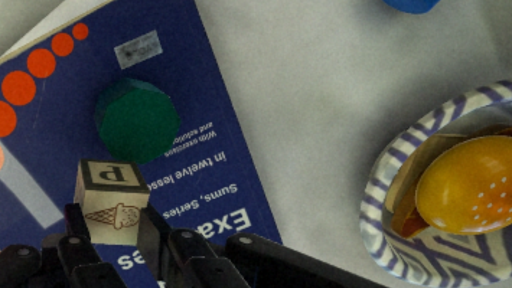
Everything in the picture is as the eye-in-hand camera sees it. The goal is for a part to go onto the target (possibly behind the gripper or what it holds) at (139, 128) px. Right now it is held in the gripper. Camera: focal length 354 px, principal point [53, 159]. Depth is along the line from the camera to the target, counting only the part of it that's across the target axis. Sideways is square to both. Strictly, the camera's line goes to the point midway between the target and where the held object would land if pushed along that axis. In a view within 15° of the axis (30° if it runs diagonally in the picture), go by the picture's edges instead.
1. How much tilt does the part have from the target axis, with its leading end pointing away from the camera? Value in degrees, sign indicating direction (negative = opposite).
-8
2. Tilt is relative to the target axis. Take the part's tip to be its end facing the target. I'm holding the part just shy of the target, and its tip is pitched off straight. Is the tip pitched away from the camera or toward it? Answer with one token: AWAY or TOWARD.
TOWARD
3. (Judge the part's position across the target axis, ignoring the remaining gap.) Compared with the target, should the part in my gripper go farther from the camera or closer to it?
It should go closer to the camera.
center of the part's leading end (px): [103, 185]
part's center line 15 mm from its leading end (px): [107, 201]
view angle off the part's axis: 32°
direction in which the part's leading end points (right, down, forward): [-0.02, -0.45, 0.89]
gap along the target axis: 3.0 mm
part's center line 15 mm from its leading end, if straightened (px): [105, 198]
